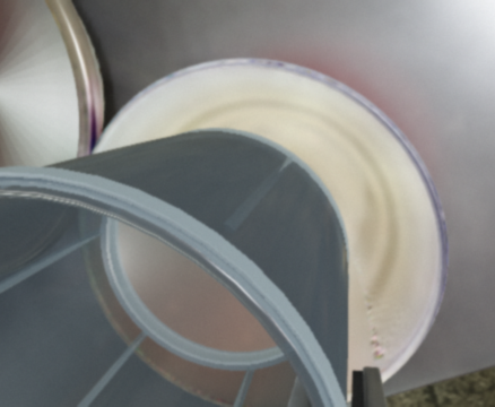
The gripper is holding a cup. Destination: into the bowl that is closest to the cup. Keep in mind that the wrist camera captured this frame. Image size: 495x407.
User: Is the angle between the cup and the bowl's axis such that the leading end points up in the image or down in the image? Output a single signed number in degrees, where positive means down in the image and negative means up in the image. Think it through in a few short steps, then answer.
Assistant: Leading end at (225, 250)
50 mm back along its center line: (190, 294)
If it were straight, that would be at (189, 295)
The difference has a component of 0.9 px up in the image
At about 2.09 px/mm, that's 0.9 / 2.09 = 0.4 mm
Its back end leans asin(0.4 / 50) = 0° that way
=> 0

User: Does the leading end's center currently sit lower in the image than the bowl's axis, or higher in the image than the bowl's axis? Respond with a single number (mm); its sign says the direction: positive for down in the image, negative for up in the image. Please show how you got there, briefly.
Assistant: Leading end at (225, 250), bowl at (249, 255)
Gap along the axis ≈ 9.1 mm
Pushed straight in, it lands at (230, 244)
Its miss has a component of 10.1 px up in the image
Scale that way ≈ 1.73 px/mm
Offset = 10.1 / 1.73 = 5.8 mm
=> -5.8

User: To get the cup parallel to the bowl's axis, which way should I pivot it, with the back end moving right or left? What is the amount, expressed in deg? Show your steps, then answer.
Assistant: Leading end at (225, 250)
50 mm back along its center line: (190, 294)
If it were straight, that would be at (189, 295)
The difference has a component of 0.7 px right
At about 2.21 px/mm, that's 0.7 / 2.21 = 0.3 mm
Its back end leans asin(0.3 / 50) = 0° that way
=> 0 degrees

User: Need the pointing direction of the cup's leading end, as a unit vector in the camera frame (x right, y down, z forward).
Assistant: [0.20, -0.29, 0.94]

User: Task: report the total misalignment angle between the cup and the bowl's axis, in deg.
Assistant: 1 degree
